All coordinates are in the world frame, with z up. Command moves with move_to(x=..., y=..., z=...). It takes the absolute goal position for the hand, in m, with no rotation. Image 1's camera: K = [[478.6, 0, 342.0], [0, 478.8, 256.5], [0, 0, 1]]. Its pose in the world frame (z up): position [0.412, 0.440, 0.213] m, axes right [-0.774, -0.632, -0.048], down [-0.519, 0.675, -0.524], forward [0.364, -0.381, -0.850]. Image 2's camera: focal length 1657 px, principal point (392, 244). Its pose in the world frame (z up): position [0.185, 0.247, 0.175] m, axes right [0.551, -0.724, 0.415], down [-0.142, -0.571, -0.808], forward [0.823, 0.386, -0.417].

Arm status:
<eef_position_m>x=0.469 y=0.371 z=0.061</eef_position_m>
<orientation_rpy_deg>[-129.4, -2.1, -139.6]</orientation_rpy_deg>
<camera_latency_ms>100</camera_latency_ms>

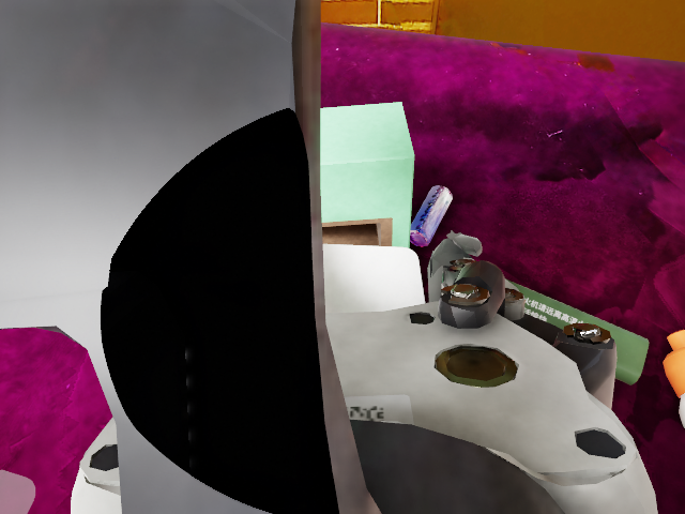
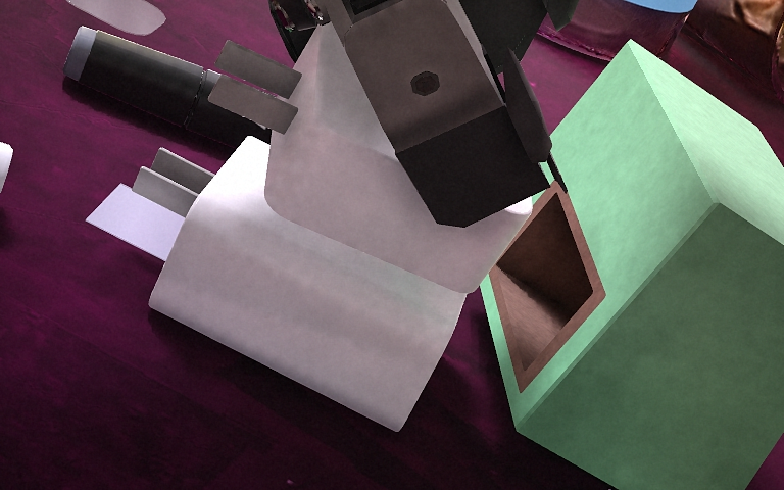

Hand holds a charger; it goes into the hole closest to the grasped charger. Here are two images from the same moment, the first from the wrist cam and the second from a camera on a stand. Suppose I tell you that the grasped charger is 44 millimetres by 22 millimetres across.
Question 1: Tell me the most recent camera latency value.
100 ms
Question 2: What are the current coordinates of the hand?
x=0.469 y=0.371 z=0.061
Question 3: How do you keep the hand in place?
move_to(x=0.469, y=0.371, z=0.061)
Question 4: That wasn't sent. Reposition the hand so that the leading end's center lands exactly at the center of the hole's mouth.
move_to(x=0.491, y=0.363, z=0.042)
